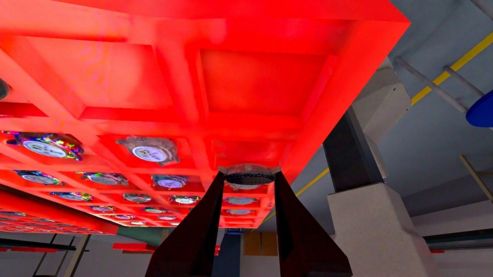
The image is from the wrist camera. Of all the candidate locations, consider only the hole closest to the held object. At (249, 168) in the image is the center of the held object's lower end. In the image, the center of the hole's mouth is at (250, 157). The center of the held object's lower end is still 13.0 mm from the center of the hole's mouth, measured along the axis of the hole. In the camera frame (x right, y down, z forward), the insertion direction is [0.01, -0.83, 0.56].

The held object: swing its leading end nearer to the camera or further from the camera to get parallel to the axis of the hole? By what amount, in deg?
10° further
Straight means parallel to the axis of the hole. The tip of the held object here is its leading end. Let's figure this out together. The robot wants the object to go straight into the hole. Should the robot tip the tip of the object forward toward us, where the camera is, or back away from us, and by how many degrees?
Back away from us, 10 degrees.
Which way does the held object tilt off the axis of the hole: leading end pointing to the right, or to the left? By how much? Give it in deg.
0°
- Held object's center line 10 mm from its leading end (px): (249, 179)
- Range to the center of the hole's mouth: 16.8 cm
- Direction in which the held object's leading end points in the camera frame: [0.02, -0.92, 0.40]
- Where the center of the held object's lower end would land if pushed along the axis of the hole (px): (249, 154)
